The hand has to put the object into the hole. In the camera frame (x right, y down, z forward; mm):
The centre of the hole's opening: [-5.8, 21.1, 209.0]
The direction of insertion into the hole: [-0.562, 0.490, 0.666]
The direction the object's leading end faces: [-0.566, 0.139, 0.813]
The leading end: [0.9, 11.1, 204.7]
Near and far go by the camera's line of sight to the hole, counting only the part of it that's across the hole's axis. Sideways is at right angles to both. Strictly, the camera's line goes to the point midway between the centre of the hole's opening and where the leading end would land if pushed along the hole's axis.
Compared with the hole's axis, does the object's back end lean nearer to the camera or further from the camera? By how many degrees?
Nearer, 15°
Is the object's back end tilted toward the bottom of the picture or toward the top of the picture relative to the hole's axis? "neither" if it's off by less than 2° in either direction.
Down
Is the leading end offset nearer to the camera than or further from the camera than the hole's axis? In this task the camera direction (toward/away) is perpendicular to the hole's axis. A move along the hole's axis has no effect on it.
Further
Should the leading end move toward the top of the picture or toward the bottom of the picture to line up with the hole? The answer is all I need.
Down
